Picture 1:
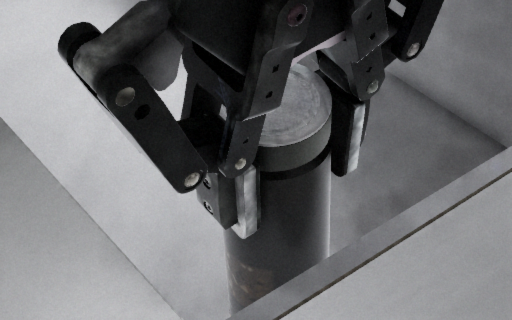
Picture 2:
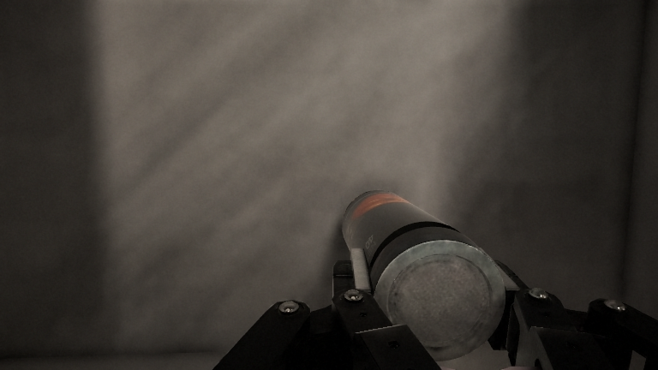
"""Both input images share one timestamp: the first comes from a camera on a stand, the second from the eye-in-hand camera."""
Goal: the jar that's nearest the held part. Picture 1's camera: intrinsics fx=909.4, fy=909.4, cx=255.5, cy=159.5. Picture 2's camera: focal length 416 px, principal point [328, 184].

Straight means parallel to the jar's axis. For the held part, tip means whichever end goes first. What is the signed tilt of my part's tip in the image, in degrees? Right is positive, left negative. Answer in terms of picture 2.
3°
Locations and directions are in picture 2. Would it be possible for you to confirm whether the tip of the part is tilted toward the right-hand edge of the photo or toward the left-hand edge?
It is tilted toward the right-hand edge.
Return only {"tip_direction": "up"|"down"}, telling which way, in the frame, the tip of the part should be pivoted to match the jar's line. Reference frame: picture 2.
{"tip_direction": "down"}
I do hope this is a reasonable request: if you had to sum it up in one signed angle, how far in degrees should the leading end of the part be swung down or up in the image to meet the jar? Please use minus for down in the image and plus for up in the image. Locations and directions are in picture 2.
-6°
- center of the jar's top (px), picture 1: [272, 141]
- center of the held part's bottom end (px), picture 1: [271, 126]
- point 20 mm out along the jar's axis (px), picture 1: [271, 94]
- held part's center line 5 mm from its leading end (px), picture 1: [271, 116]
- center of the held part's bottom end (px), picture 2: [429, 284]
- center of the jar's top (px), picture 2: [424, 278]
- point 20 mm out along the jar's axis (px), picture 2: [444, 300]
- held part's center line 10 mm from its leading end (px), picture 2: [437, 299]
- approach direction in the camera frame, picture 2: [-0.07, -0.11, 0.99]
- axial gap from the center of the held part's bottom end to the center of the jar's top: 6.5 mm
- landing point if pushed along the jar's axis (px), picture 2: [423, 277]
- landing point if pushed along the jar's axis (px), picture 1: [271, 141]
